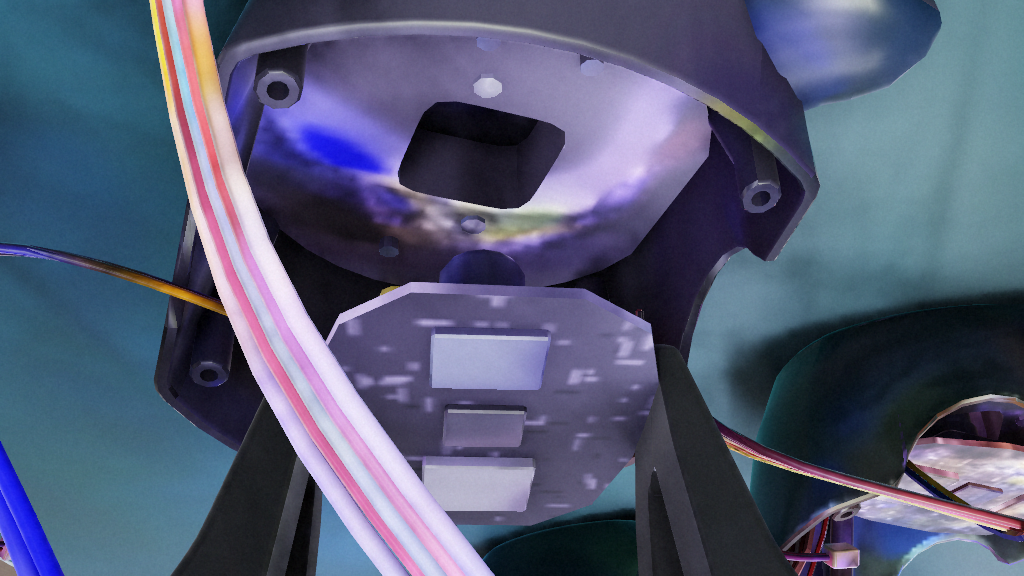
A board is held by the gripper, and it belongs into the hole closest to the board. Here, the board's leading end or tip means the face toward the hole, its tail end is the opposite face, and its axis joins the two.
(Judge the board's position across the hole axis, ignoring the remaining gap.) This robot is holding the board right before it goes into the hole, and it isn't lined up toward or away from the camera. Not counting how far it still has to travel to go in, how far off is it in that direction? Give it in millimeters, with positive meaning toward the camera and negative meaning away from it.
-4.9 mm
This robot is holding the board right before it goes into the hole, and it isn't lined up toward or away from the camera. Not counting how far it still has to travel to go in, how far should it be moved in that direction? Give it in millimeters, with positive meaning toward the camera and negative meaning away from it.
+4.9 mm
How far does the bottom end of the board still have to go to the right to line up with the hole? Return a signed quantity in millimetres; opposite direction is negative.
-0.2
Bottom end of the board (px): (481, 270)
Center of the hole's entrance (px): (479, 158)
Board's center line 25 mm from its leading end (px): (482, 432)
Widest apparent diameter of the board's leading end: 85 px
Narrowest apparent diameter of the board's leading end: 47 px
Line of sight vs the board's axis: 56 degrees
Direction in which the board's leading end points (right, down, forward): [-0.02, -0.84, 0.55]
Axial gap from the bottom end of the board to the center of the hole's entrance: 16.0 mm
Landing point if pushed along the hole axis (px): (481, 179)
